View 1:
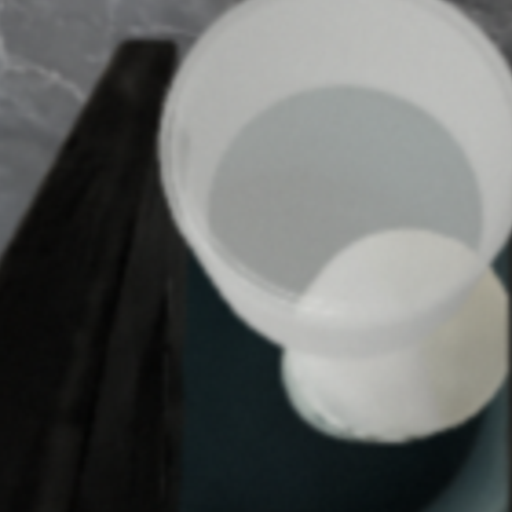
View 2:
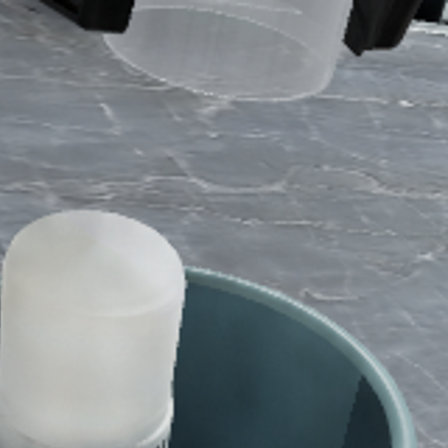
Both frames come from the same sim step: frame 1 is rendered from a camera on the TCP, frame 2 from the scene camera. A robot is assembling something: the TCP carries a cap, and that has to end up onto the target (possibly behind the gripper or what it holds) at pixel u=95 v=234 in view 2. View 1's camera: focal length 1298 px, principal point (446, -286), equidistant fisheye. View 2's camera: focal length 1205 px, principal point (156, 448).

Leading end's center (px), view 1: (345, 215)
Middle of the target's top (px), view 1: (412, 341)
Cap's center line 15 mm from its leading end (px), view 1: (345, 179)
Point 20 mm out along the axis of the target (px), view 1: (438, 323)
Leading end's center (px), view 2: (217, 50)
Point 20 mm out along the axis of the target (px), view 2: (109, 81)
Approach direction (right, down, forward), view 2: [-0.11, 0.76, 0.64]
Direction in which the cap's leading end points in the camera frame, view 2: [-0.17, 0.77, 0.62]
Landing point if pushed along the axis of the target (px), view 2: (186, 264)
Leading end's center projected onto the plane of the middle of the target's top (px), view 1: (328, 259)
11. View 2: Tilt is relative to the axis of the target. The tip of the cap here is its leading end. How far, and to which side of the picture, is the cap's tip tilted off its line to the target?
3.6° to the left
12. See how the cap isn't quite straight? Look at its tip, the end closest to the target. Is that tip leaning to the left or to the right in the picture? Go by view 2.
Left
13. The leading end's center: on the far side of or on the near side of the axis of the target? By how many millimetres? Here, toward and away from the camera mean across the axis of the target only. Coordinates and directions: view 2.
Near side, 4.6 mm
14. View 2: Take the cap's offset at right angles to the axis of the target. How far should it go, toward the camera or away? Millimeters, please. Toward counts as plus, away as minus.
-4.6 mm
